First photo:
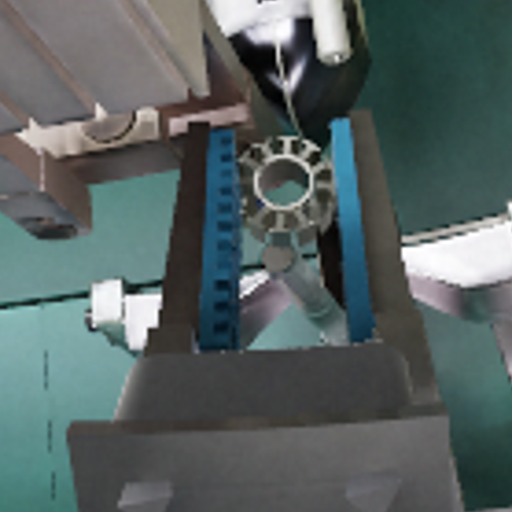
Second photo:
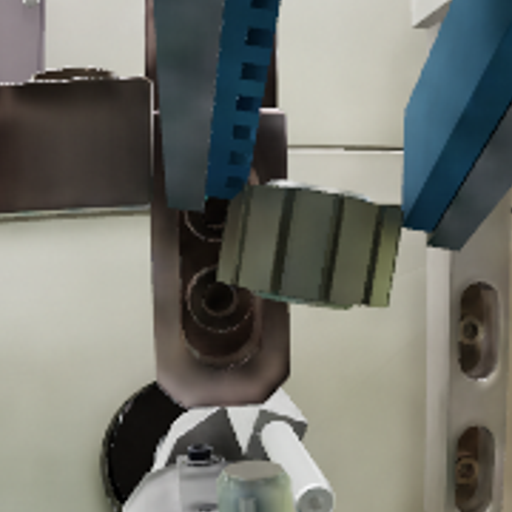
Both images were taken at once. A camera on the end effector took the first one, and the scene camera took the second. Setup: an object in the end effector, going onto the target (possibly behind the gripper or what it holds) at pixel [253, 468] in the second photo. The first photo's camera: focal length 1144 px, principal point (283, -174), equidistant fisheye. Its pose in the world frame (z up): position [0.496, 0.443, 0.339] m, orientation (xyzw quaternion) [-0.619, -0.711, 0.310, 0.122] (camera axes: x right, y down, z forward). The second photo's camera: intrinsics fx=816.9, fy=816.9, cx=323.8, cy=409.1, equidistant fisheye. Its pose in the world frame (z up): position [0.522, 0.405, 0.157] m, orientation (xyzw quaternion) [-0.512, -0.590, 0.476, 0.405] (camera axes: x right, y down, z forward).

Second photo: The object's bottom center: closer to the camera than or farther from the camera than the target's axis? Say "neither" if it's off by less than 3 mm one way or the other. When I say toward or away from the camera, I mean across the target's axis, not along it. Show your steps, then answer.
The second photo: bottom at (301, 300), target at (253, 468)
The first photo: bottom at (286, 203), target at (277, 256)
Let g be the gap along the axis, d the offset away from the second photo's camera, and s the offset to the right in the second photo
s ≈ 5.0 mm
In the second photo it looks 16.6 mm out along the axis: 0.96 g + 0.29 d - 0.01 s = 16.6
In the first photo it looks 6.4 mm out along the axis: 0.34 g + 0.75 d - 0.57 s = 6.4
Solving: g = 15.8 mm, d = 5.2 mm
Answer: farther
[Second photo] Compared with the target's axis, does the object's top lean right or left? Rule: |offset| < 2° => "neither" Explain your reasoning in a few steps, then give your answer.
Bottom at (301, 300)
10 mm back along its center line: (317, 202)
If it were straight, that would be at (299, 201)
The difference has a component of 17.2 px right
At about 10.06 px/mm, that's 17.2 / 10.06 = 1.7 mm
Its top leans asin(1.7 / 10) = 10° that way, so its bottom points left
Answer: right
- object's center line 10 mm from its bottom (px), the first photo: (283, 184)
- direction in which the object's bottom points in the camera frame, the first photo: [0.04, 0.61, 0.79]
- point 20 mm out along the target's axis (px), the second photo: (248, 262)
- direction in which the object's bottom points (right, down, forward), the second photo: [-0.16, 0.97, 0.20]
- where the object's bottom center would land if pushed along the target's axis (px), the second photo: (303, 453)
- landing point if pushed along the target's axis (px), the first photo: (303, 228)
